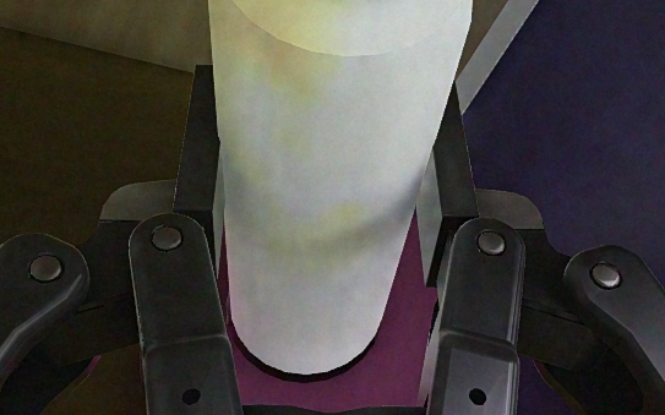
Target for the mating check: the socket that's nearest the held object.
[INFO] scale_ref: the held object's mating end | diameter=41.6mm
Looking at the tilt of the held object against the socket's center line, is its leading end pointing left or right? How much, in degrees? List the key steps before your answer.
Leading end at (307, 299)
50 mm back along its center line: (318, 212)
If it were straight, that would be at (322, 215)
The difference has a component of 3.9 px left
At about 4.46 px/mm, that's 3.9 / 4.46 = 0.9 mm
Its tail end leans asin(0.9 / 50) = 1° that way, so its leading end points right
=> Right, 1 deg

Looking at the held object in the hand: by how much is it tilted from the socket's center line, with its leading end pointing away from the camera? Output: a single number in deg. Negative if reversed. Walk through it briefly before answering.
Leading end at (307, 299)
50 mm back along its center line: (318, 212)
If it were straight, that would be at (322, 215)
The difference has a component of 2.5 px away from the camera
At about 4.0 px/mm, that's 2.5 / 4.0 = 0.6 mm
Its tail end leans asin(0.6 / 50) = 1° that way, so its leading end points toward the camera
=> -1

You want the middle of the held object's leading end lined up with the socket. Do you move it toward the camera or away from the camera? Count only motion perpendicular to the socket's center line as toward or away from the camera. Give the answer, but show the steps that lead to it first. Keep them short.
Leading end at (307, 299), socket at (306, 304)
Gap along the axis ≈ 1.7 mm
Pushed straight in, it lands at (307, 301)
Its miss has a component of 2.8 px away from the camera
Scale that way ≈ 3.51 px/mm
Offset = 2.8 / 3.51 = 0.8 mm
=> Toward

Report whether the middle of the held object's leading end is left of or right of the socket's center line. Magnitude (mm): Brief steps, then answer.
Leading end at (307, 299), socket at (306, 304)
Gap along the axis ≈ 1.7 mm
Pushed straight in, it lands at (307, 301)
Its miss has a component of 0.9 px right
Scale that way ≈ 3.67 px/mm
Offset = 0.9 / 3.67 = 0.2 mm
=> Right, 0.2 mm

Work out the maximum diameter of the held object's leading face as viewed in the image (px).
154 px

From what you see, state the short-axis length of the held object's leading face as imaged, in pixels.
143 px

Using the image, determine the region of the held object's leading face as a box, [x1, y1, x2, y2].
[230, 231, 383, 375]

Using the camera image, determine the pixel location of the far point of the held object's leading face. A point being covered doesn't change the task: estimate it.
(319, 230)

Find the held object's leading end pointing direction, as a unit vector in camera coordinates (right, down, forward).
[-0.10, 0.58, 0.81]
